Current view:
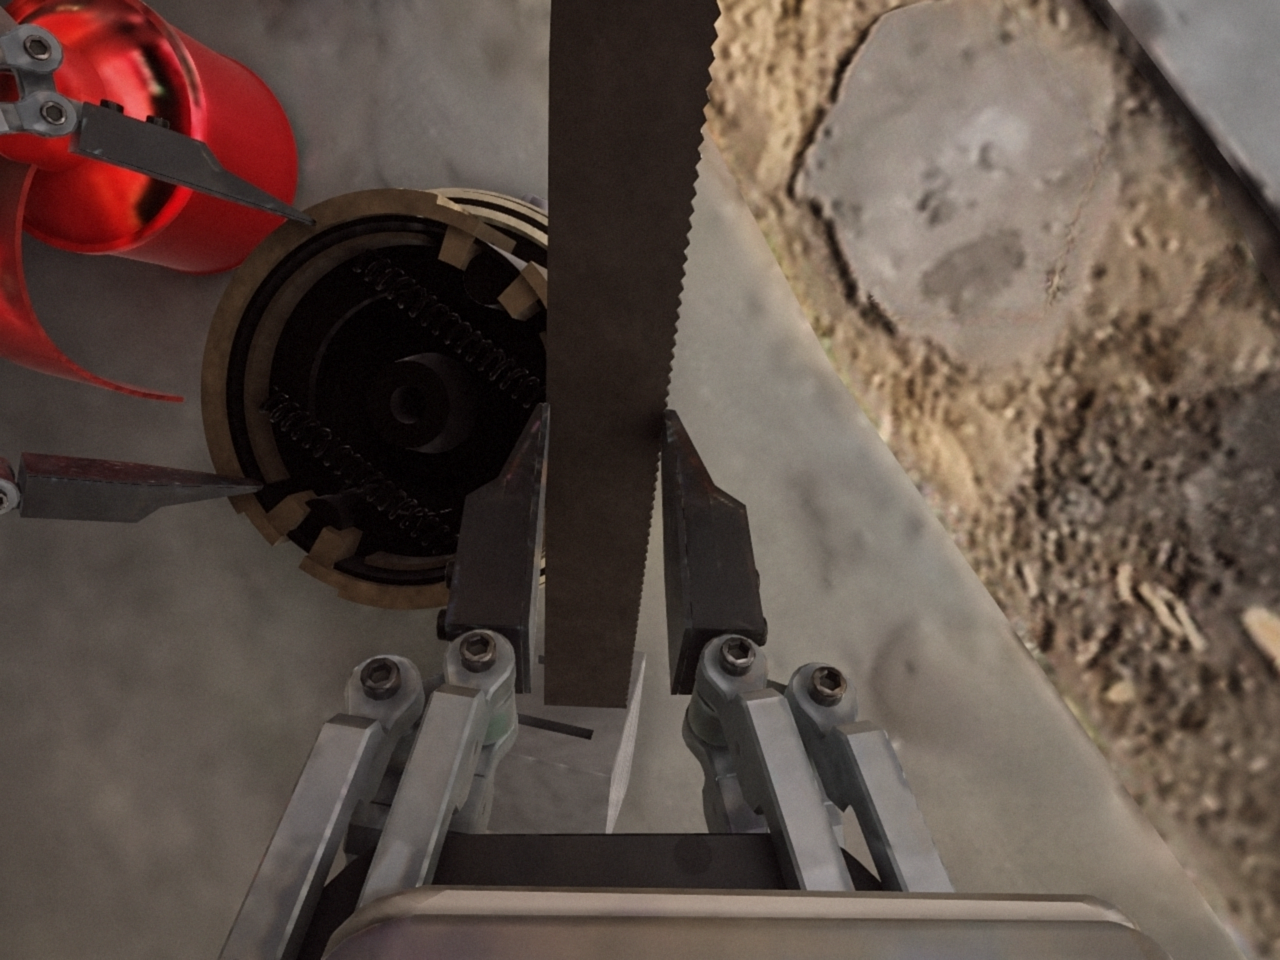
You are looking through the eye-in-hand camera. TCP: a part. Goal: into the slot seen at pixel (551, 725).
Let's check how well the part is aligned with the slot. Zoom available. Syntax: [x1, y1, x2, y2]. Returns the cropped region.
[350, 330, 880, 860]
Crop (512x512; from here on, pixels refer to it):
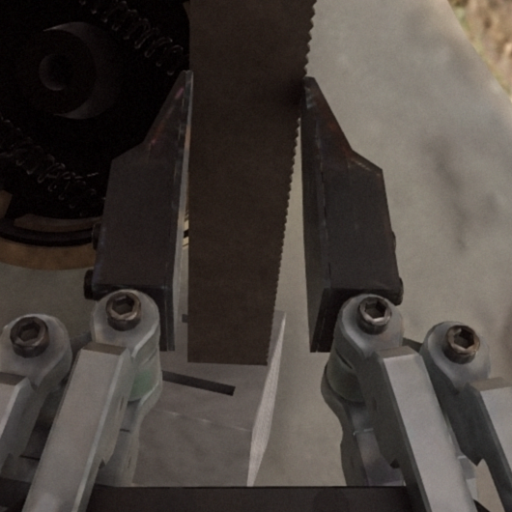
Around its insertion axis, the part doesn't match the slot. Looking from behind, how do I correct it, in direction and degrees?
Clockwise by 13°
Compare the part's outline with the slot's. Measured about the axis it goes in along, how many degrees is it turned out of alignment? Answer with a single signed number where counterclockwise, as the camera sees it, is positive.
+13 degrees
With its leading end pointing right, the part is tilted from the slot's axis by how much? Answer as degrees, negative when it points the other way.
0
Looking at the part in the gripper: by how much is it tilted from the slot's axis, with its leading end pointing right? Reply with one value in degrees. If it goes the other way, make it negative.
0
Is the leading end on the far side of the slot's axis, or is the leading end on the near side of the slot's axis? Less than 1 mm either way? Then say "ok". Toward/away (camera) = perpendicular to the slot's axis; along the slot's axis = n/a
near side
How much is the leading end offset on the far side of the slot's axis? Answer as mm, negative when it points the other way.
-9.3
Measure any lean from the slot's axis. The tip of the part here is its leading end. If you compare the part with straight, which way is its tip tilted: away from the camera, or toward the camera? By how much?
Away from the camera, 10 degrees
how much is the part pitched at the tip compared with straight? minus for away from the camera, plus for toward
-10°
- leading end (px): (227, 361)
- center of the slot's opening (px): (194, 382)
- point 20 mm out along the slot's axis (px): (196, 340)
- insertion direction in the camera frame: [-0.09, 0.84, 0.53]
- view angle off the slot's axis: 40 deg
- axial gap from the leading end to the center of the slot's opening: 20.9 mm
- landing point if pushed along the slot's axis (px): (224, 406)
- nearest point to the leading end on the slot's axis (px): (196, 338)
